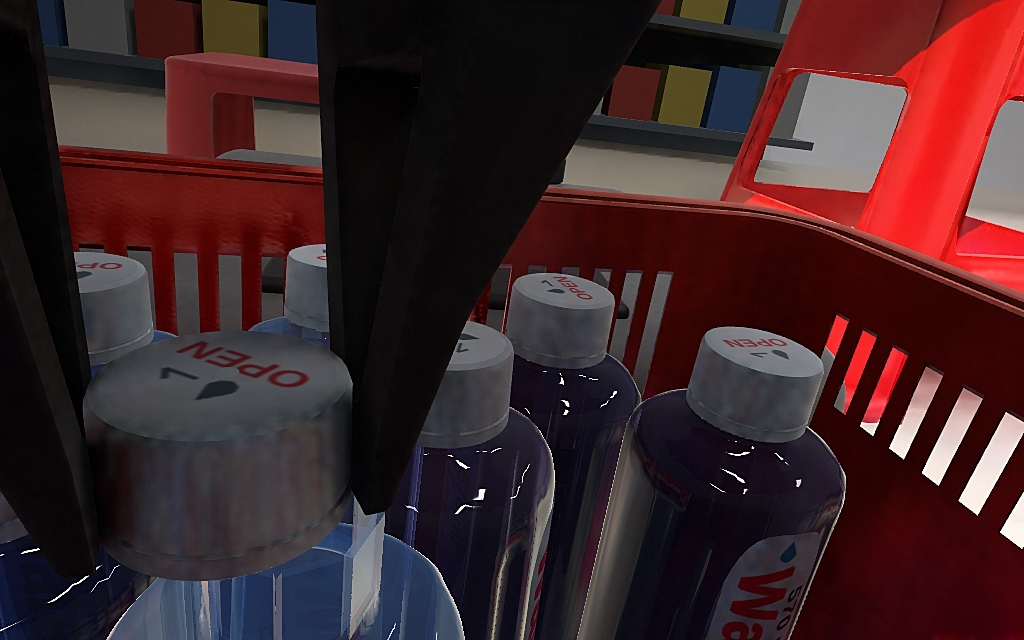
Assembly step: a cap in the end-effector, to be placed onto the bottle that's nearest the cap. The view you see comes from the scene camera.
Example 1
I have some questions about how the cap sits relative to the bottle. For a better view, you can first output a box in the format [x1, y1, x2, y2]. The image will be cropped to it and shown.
[0, 100, 540, 640]
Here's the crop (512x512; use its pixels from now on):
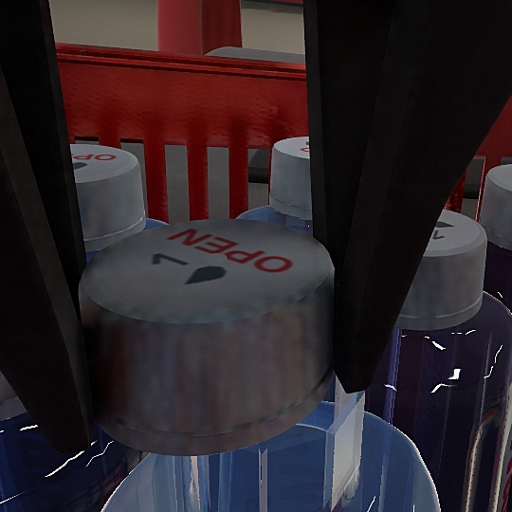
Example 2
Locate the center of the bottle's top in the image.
(277, 389)
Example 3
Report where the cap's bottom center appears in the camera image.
(220, 377)
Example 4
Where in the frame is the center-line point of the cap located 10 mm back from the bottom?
(217, 319)
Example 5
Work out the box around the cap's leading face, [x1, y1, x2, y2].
[91, 319, 332, 458]
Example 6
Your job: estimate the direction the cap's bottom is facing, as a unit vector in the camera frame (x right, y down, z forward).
[-0.12, 0.93, 0.36]
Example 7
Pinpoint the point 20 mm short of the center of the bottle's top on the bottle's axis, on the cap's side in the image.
(278, 277)
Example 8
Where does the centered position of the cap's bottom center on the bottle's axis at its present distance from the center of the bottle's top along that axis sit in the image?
(278, 364)
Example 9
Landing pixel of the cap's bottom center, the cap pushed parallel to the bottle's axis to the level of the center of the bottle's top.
(221, 403)
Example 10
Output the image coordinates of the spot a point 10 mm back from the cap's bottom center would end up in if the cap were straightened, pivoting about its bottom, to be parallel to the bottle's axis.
(218, 320)
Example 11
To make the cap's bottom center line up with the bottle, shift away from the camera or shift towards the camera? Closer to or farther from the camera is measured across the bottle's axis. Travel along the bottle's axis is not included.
away
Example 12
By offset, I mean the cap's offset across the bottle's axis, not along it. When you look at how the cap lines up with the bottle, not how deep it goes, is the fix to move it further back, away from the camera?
Yes
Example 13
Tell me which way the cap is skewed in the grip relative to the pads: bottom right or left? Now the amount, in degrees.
1° left
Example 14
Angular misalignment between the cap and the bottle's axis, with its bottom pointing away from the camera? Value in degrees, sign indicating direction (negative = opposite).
-1
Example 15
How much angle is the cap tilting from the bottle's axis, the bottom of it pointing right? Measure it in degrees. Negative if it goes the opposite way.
0
